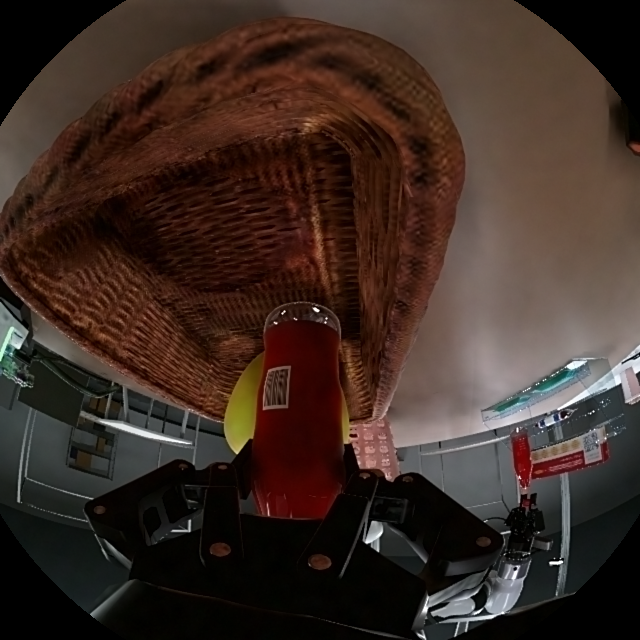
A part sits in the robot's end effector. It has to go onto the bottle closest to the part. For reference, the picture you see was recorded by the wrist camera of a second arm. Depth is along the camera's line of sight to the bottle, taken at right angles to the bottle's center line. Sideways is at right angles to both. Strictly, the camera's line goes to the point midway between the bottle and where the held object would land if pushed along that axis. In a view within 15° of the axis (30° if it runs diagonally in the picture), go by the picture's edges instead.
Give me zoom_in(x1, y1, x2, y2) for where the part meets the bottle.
zoom_in(480, 460, 580, 560)
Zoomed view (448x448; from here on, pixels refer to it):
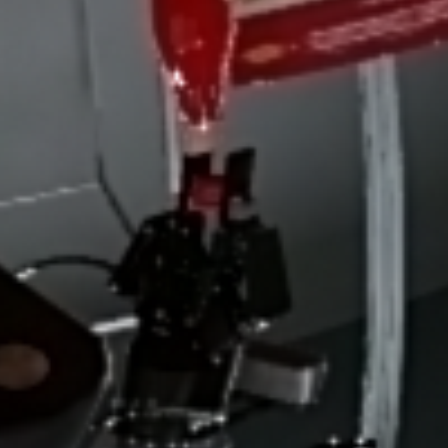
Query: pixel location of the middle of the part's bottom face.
(216, 177)
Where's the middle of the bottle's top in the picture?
(203, 149)
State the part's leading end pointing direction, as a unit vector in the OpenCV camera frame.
[0.23, -0.88, 0.42]
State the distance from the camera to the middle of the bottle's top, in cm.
79.8 cm
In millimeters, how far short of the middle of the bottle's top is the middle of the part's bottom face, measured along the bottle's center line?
Hard to tell from this far: probably 0 to 32 mm. A closer look would help.
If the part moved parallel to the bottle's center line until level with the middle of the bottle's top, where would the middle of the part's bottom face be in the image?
(214, 148)
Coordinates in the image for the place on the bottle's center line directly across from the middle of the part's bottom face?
(205, 178)
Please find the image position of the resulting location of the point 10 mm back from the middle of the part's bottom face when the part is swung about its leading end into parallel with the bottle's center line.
(216, 192)
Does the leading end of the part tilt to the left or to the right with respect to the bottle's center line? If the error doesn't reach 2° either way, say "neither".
right
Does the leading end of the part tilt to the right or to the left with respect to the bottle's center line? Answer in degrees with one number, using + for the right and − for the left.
15
